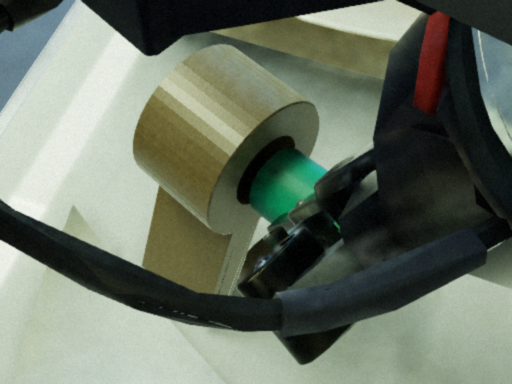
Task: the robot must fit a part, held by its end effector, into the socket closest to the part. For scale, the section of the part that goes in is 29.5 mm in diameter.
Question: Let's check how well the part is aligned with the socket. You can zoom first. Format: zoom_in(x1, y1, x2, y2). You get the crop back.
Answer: zoom_in(210, 80, 370, 240)
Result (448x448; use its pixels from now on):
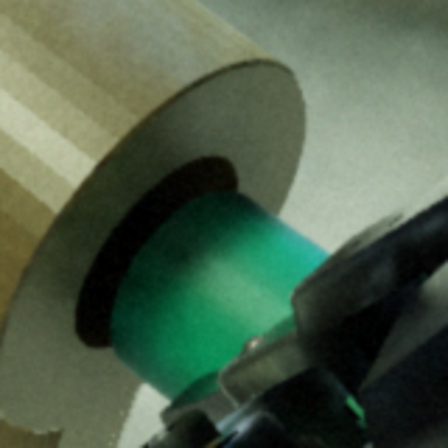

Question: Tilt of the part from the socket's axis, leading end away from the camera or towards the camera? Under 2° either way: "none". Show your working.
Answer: If it were straight, the part would be seen about 67° from end-on
It's seen about 59° from end-on
Its tail end leans 67 - 59 = 8° towards the camera, so its leading end points away from the camera
Answer: Away

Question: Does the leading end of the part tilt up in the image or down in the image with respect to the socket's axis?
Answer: Down

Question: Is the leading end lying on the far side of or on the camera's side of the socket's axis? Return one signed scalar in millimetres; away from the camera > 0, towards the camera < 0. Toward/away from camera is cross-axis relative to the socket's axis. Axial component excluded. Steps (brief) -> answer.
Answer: Leading end at [185, 281], socket at [157, 253]
Gap along the axis ≈ 4.2 mm
Pushed straight in, it lands at [163, 263]
Its miss has a component of 11.0 px away from the camera
Scale that way ≈ 2.87 px/mm
Offset = 11.0 / 2.87 = 3.8 mm
Answer: 3.8
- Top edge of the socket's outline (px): [230, 161]
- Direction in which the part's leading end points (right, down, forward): [-0.68, -0.50, 0.53]
